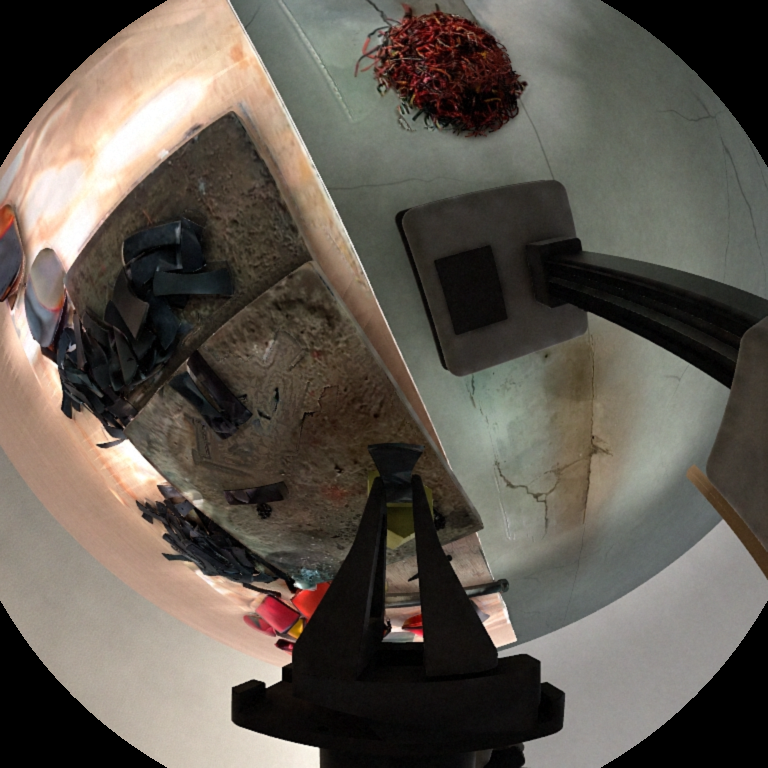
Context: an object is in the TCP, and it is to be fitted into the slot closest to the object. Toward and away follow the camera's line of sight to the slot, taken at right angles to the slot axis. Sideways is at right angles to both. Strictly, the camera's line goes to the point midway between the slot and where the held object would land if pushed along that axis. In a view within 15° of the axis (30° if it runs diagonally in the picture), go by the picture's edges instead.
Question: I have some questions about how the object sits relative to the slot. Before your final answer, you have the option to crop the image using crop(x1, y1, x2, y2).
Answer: crop(370, 420, 500, 550)
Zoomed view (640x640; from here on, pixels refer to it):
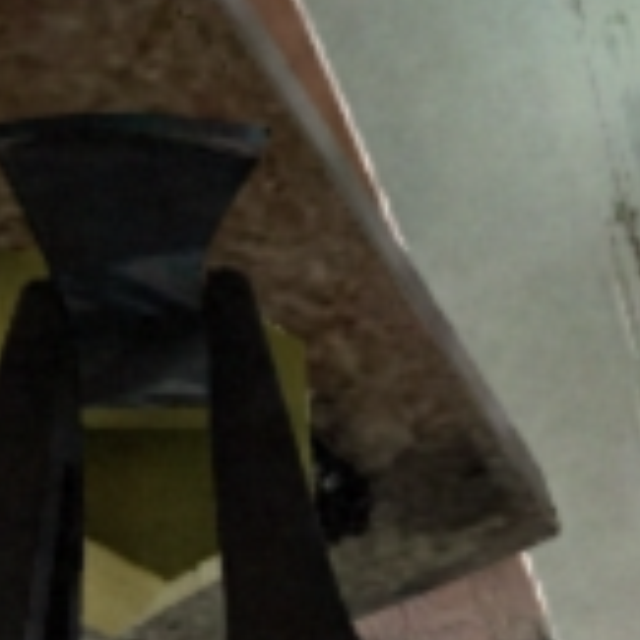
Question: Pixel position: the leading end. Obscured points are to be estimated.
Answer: [173, 402]
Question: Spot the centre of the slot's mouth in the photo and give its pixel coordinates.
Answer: [164, 418]
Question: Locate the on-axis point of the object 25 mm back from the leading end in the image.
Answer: [158, 317]
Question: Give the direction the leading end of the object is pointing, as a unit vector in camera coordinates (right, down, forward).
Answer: [0.11, 0.64, 0.76]
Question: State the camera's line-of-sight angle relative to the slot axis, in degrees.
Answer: 18
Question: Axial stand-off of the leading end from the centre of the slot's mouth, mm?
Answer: 5.7 mm
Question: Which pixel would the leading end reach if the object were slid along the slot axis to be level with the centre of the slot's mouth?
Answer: [164, 417]
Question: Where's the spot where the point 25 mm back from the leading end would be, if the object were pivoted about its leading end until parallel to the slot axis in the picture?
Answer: [220, 323]
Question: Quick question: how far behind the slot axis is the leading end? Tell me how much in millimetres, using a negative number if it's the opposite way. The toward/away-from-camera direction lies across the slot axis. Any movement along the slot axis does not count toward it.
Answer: 0.1
